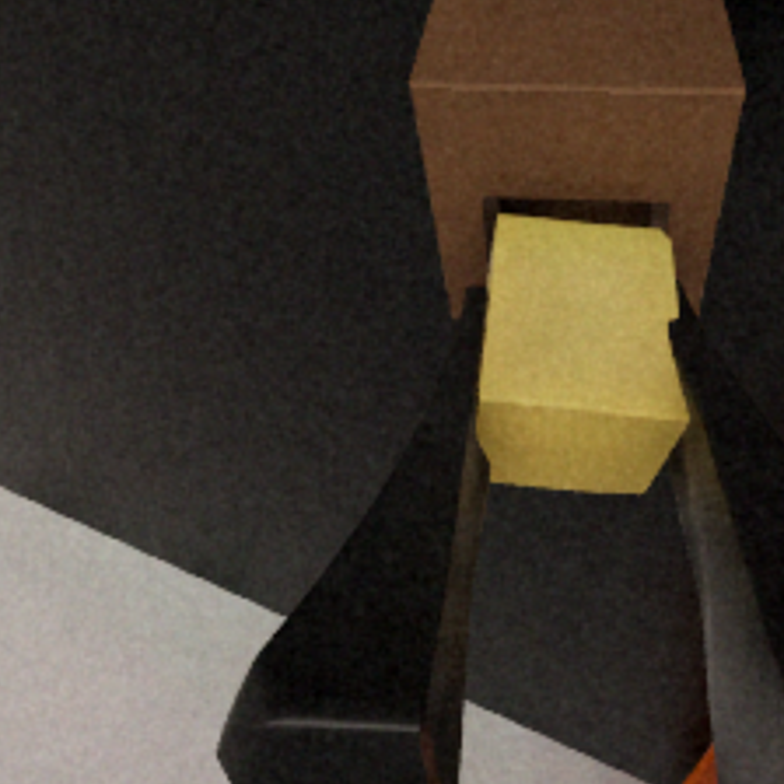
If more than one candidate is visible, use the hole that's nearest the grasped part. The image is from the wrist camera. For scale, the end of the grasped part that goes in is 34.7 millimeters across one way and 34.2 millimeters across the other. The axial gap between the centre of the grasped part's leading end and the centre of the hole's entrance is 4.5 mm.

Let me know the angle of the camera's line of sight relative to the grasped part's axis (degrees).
58
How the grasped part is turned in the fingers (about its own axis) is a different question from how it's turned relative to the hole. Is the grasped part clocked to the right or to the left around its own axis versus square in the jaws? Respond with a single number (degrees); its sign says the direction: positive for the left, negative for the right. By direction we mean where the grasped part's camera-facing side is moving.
-7
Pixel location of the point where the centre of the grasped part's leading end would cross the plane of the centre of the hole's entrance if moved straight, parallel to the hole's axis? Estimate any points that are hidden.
x=571, y=250
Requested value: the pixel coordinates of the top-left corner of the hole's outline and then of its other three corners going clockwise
x=479, y=196, x=671, y=202, x=656, y=306, x=491, y=299
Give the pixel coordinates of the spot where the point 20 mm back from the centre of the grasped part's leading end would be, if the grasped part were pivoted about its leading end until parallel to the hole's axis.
x=569, y=363
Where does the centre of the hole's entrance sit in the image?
x=573, y=255
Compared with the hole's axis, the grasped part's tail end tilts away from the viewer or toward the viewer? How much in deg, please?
1 degree away
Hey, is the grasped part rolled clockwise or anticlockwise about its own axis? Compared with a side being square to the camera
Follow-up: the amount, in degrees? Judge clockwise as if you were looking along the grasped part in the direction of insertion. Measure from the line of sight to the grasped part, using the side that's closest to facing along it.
9 degrees clockwise
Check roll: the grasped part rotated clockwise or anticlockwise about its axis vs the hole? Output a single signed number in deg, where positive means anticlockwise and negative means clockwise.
-8
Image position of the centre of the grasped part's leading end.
x=571, y=268
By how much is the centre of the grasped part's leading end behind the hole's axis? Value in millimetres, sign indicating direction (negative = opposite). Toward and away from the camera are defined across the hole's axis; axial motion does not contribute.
-1.7
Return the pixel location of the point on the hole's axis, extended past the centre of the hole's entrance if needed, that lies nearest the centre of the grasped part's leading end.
x=573, y=273
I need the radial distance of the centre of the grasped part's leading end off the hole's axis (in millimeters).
1.7
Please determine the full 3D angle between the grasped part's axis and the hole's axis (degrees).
2
